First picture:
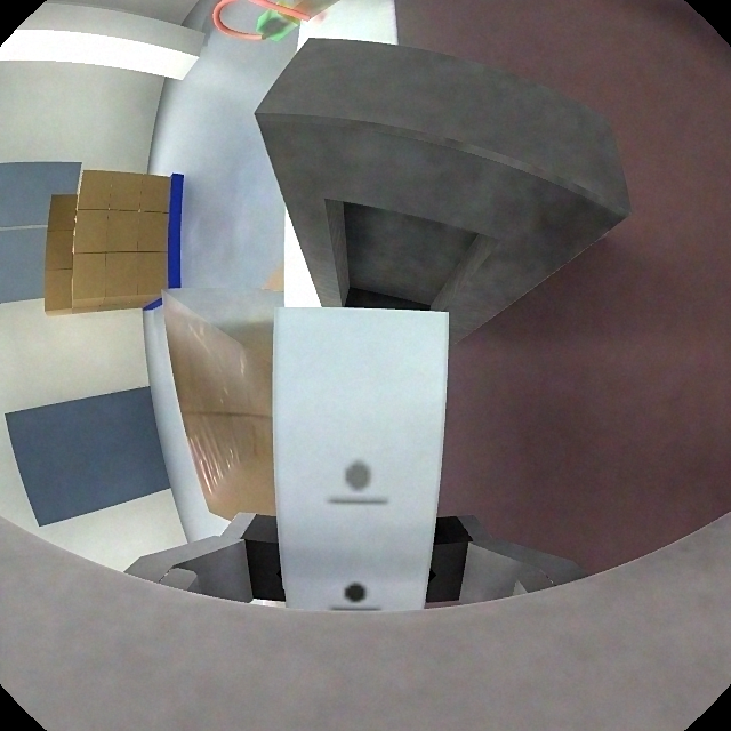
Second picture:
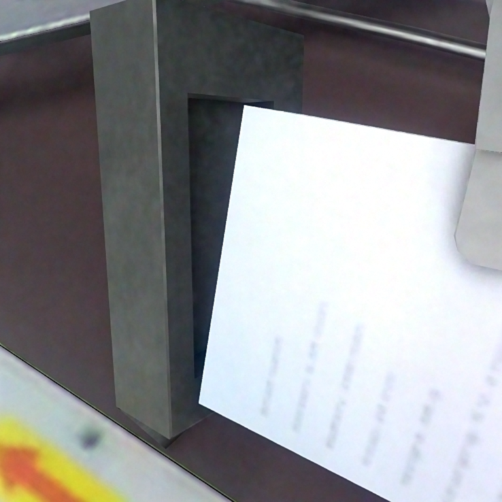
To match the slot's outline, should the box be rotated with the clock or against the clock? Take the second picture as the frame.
against
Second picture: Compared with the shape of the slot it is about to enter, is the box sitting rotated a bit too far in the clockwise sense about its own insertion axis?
Yes
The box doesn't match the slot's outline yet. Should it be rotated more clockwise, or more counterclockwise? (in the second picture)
It should be rotated more counterclockwise.
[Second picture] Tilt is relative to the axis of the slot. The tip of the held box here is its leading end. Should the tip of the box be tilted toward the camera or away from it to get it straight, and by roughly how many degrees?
Away from the camera, 14°
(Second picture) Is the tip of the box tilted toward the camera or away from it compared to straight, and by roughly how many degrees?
Toward the camera, 14°
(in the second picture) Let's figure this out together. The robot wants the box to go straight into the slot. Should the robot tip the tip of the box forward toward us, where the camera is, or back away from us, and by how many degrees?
Back away from us, 14 degrees.
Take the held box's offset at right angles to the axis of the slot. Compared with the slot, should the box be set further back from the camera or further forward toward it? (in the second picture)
Further back
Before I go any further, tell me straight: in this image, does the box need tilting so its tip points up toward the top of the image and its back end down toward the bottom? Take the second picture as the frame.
No
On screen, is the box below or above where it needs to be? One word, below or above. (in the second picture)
below
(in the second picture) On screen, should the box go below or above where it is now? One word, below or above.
above
